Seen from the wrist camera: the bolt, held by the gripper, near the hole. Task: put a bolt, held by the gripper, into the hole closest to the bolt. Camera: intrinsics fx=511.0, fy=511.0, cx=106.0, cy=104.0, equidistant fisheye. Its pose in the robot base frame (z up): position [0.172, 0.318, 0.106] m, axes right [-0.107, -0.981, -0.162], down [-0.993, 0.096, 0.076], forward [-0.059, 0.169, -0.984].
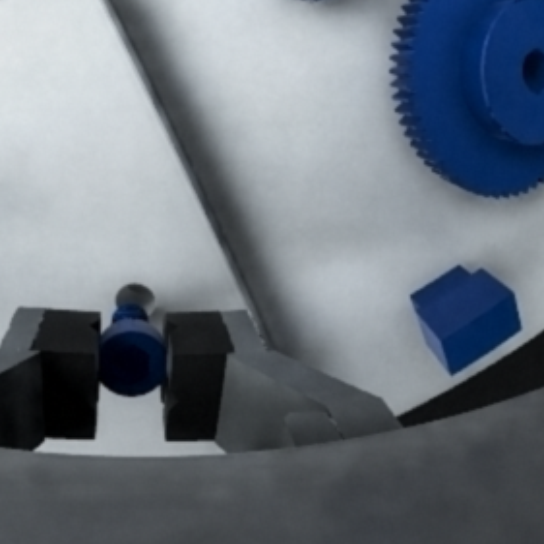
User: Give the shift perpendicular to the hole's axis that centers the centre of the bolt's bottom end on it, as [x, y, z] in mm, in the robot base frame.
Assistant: [2.3, -1.0, 0.0]

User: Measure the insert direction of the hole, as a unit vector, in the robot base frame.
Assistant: [0.00, 0.00, -1.00]

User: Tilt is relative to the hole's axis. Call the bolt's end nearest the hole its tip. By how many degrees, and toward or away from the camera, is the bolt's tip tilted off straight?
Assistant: 13 degrees, away from the camera.

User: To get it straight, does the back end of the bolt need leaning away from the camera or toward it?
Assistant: Away from the camera

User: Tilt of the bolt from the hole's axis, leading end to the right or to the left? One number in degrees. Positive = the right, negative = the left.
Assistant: -5

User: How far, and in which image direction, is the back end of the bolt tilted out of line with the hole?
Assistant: 5° to the right

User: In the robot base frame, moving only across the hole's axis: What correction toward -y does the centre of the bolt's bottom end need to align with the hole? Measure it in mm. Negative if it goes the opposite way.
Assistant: 1.0

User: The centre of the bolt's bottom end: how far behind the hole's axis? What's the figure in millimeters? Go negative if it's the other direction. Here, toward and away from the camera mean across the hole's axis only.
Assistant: 2.5
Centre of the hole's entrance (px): (135, 301)
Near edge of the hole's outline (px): (139, 284)
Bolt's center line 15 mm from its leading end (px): (130, 341)
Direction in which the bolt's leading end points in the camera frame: [0.03, 0.13, 0.99]
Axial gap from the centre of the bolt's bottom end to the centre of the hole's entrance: 4.6 mm
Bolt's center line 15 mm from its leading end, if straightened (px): (120, 354)
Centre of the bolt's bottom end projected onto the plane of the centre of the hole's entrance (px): (132, 310)
